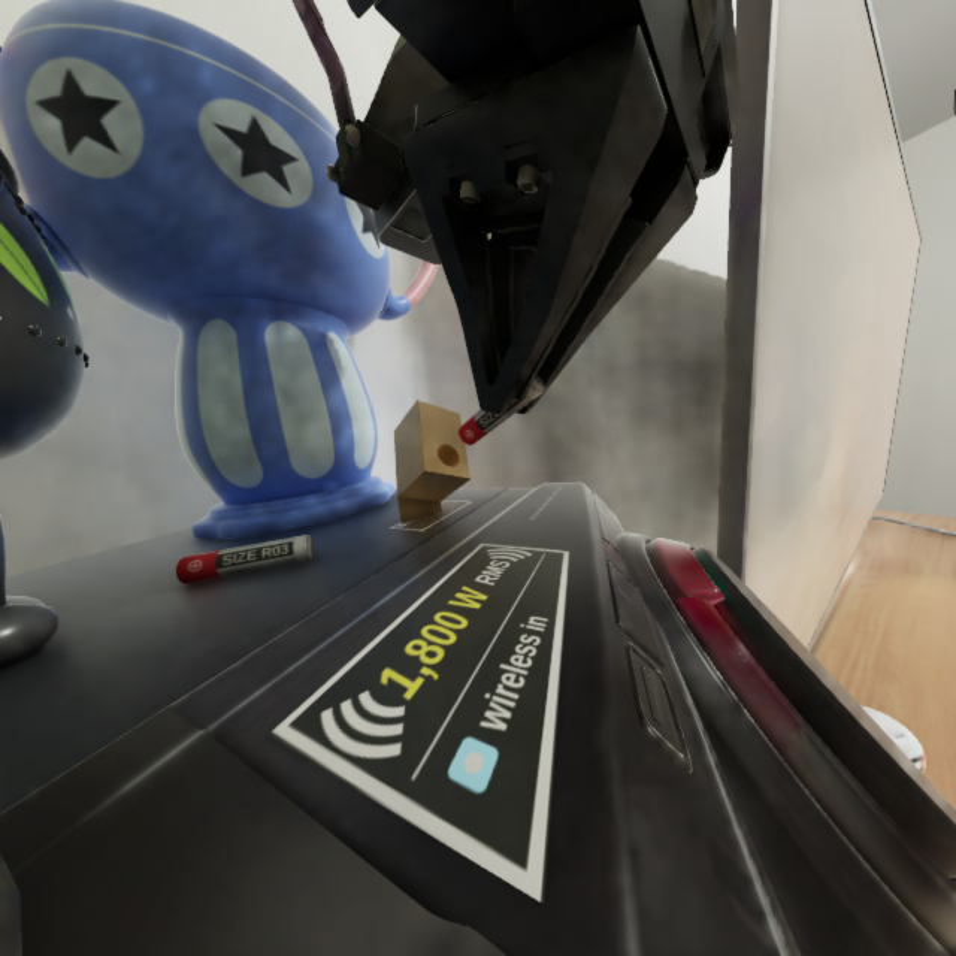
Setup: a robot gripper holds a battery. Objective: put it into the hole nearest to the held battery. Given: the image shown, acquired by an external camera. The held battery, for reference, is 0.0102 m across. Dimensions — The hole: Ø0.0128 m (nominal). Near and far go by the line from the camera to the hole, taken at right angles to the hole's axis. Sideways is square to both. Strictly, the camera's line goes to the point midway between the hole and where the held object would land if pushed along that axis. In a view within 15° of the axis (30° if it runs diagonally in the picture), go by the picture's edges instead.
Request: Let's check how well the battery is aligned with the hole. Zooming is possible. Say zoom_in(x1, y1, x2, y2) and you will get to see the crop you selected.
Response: zoom_in(380, 370, 530, 520)
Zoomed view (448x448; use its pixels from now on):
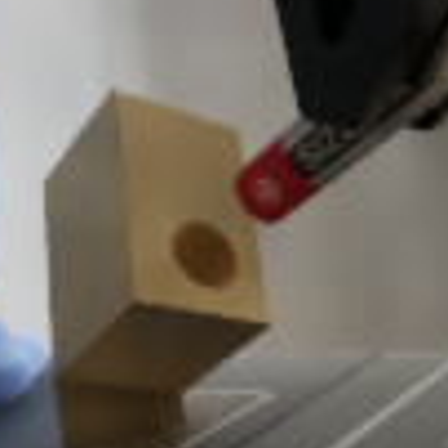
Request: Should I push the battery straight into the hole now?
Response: No. Tilt the battery's rear end 2.9 degrees up in the image and 2.2 degrees farther from the camera, pivoting on its leading end. Move the battery 1.0 mm down in the image and 2.7 mm closer to the camera. Then guide it straight in.
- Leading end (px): (255, 199)
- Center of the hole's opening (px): (205, 254)
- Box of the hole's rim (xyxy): [172, 221, 237, 289]
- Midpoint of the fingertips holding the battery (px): (375, 112)
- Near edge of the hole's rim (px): (185, 273)
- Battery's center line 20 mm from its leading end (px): (336, 133)
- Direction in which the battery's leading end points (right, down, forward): [-0.61, 0.37, 0.70]
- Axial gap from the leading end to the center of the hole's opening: 13.9 mm
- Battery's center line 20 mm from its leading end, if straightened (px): (334, 125)
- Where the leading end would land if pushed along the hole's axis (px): (209, 242)
